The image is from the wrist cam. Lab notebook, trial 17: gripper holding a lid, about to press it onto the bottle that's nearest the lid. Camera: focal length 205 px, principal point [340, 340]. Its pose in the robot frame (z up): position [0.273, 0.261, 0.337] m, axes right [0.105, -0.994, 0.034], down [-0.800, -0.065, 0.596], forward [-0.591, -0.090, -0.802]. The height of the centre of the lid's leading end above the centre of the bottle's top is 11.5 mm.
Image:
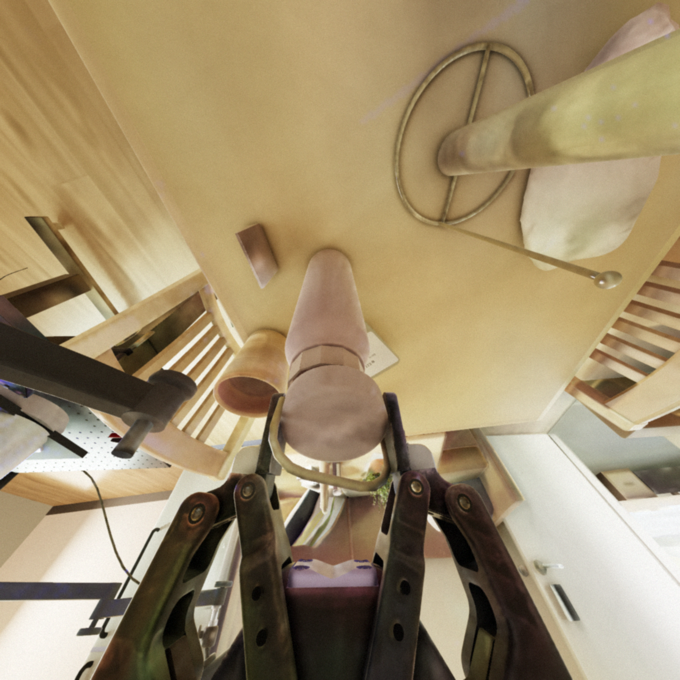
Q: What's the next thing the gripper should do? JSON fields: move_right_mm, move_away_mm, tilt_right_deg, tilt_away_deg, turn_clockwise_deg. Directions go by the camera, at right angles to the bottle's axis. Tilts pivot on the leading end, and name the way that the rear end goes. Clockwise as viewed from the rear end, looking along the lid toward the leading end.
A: {"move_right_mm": -4.7, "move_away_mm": 2.8, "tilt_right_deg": 1, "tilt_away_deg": 9, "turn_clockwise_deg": 0}
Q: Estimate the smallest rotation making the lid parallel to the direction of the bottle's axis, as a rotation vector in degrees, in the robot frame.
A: [2, -8, 0]
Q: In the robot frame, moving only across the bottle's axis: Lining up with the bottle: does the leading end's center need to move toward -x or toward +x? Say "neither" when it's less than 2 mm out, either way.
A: -x
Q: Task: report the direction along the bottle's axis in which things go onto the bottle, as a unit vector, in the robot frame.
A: [0.00, 0.00, -1.00]
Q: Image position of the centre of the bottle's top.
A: [326, 392]
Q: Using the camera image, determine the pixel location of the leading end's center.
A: [334, 404]
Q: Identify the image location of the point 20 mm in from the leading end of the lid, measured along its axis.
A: [333, 432]
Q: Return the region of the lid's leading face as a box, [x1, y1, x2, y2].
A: [285, 364, 382, 436]
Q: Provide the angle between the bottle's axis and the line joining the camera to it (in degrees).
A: 51 degrees
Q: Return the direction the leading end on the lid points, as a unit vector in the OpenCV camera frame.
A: [-0.02, -0.47, 0.88]
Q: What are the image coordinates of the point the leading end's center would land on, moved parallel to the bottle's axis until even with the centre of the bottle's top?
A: [334, 389]
